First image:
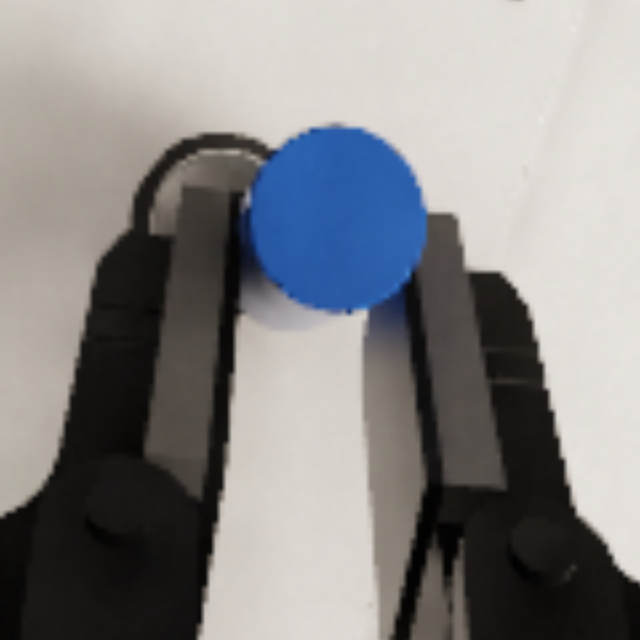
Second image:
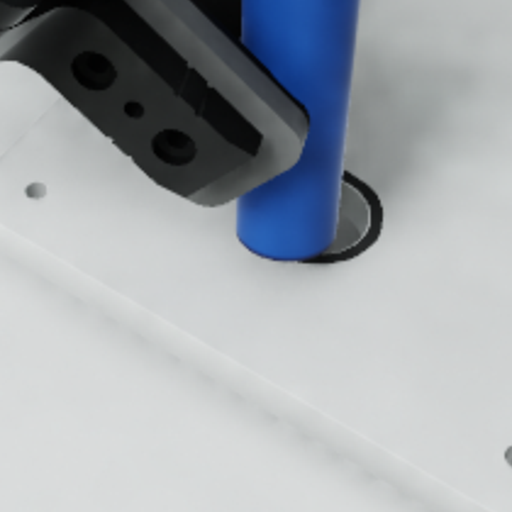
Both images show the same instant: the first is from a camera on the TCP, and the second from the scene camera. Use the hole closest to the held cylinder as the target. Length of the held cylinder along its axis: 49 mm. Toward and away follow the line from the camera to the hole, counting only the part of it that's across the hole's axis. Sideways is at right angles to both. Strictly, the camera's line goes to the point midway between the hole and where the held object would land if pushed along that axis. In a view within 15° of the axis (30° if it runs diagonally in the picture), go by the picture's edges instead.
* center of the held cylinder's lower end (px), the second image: [285, 231]
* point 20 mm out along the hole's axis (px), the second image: [327, 133]

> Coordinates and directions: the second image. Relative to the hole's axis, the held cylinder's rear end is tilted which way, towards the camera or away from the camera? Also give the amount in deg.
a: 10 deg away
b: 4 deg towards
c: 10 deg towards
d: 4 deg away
a

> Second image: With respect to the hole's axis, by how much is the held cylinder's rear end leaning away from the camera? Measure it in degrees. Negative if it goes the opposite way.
10
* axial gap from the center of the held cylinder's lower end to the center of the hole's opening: 3.4 mm
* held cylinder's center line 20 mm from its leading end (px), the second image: [291, 134]
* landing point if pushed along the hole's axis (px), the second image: [283, 243]
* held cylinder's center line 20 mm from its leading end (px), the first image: [306, 245]
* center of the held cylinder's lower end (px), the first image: [290, 260]
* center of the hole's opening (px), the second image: [316, 213]

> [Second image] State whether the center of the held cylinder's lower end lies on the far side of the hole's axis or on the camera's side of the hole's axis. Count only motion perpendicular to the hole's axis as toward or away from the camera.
camera's side

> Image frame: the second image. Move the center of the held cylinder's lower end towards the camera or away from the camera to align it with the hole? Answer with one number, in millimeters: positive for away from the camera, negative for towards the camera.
7.3

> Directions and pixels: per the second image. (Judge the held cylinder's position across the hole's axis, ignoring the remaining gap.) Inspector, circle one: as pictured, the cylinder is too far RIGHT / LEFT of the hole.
Left

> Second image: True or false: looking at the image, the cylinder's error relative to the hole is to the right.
False
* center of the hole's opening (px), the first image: [223, 222]
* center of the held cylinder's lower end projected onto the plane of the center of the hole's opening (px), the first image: [283, 263]

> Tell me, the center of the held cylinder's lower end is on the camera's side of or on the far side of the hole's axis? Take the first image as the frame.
far side

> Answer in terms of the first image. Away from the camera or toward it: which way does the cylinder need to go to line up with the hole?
toward
